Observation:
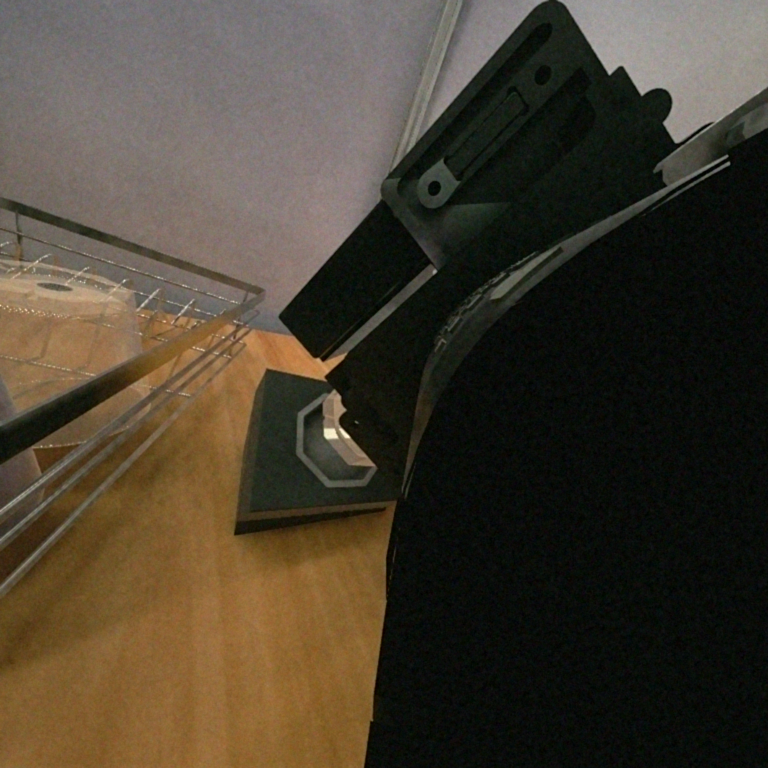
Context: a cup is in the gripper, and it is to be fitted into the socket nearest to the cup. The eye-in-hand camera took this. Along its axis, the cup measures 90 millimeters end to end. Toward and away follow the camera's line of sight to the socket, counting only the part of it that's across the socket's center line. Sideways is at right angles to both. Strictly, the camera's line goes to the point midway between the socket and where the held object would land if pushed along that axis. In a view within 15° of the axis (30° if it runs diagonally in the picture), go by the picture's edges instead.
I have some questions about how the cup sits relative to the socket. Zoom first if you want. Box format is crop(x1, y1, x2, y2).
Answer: crop(280, 350, 440, 510)
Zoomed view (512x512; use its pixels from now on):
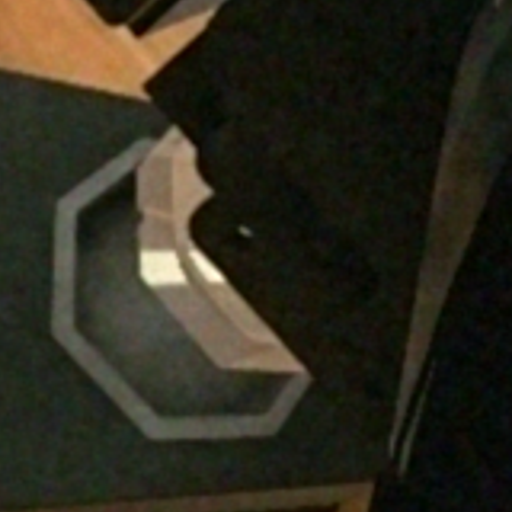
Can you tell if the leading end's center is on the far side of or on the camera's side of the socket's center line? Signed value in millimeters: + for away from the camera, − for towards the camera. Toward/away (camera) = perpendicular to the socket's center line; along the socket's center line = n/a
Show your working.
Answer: Leading end at (252, 241), socket at (205, 278)
Gap along the axis ≈ 17.6 mm
Pushed straight in, it lands at (217, 267)
Its miss has a component of 16.7 px away from the camera
Scale that way ≈ 3.28 px/mm
Offset = 16.7 / 3.28 = 5.1 mm
=> 5.1
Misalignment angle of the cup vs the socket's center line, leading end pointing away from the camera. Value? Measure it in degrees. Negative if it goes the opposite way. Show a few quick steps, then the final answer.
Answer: Leading end at (252, 241)
10 mm back along its center line: (276, 225)
If it were straight, that would be at (273, 224)
The difference has a component of 2.7 px away from the camera
At about 3.24 px/mm, that's 2.7 / 3.24 = 0.8 mm
Its tail end leans asin(0.8 / 10) = 5° that way, so its leading end points towards the camera
=> -5
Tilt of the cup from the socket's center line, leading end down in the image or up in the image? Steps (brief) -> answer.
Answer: Leading end at (252, 241)
10 mm back along its center line: (276, 225)
If it were straight, that would be at (273, 224)
The difference has a component of 2.6 px down in the image
At about 4.23 px/mm, that's 2.6 / 4.23 = 0.6 mm
Its tail end leans asin(0.6 / 10) = 3° that way, so its leading end points up in the image
=> up
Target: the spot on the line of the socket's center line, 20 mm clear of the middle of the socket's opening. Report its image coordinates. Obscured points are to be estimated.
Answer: (244, 248)
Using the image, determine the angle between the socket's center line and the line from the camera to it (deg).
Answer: 34°
